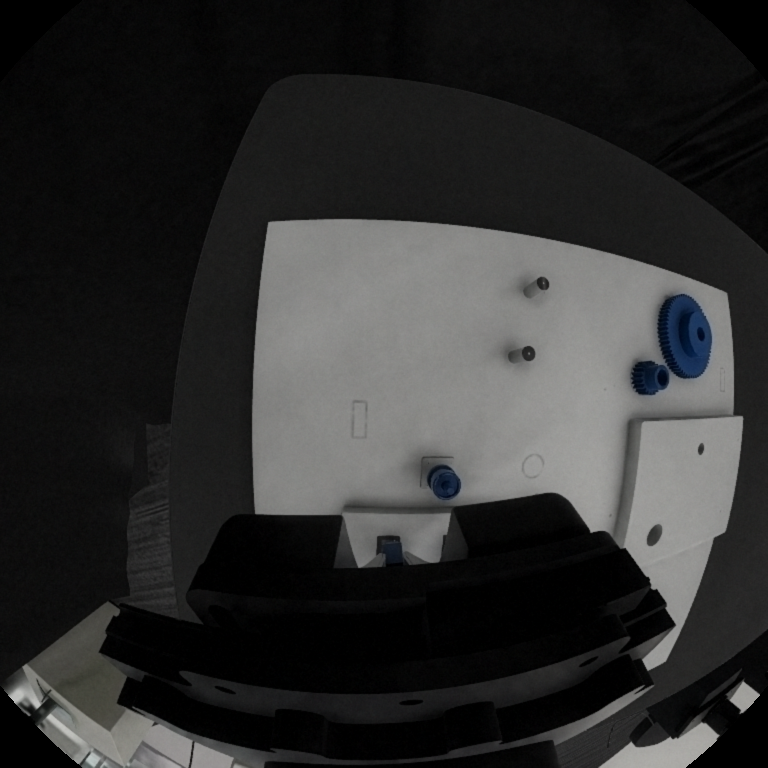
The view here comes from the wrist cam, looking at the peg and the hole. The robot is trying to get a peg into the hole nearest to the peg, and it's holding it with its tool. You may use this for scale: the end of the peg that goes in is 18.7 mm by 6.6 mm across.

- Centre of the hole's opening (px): (387, 555)
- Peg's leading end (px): (393, 558)
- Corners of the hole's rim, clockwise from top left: (381, 539), (395, 539), (394, 570), (380, 570)
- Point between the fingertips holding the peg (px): (392, 559)
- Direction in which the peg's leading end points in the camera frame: [0.00, 0.25, 0.97]
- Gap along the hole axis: 4.0 mm

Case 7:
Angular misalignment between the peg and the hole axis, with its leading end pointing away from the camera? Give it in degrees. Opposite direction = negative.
13

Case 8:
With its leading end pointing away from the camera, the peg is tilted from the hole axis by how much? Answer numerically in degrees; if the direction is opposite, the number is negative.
13

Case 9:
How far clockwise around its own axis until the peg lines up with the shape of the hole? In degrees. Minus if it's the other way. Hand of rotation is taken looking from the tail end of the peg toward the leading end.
8

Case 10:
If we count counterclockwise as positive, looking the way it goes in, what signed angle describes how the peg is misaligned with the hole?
8°

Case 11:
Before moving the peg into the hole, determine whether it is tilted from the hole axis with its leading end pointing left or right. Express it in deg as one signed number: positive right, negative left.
0

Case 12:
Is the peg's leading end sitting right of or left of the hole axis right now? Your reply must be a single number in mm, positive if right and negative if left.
2.9

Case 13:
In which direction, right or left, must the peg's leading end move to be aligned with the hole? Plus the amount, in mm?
2.9 mm left

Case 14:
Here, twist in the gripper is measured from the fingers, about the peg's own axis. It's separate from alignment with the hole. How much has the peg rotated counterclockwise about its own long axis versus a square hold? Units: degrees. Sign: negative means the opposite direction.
3
